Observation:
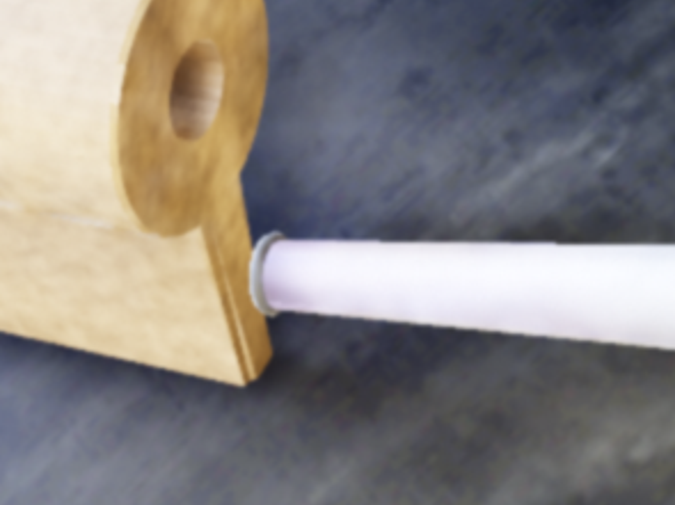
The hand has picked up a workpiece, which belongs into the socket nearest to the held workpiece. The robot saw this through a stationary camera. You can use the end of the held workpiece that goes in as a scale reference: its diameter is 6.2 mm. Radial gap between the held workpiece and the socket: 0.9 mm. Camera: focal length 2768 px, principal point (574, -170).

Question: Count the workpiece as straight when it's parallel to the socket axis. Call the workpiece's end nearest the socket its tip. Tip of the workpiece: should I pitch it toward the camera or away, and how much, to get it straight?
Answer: Toward, 2°
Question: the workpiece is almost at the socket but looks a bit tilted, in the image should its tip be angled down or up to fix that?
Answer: its tip should be angled up.
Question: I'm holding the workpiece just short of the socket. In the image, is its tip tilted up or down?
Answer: Down
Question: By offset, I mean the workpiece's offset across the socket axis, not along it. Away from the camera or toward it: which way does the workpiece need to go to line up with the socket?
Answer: away
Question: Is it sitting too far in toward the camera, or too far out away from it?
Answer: Too far in toward the camera
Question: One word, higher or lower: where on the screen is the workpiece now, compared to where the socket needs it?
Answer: lower
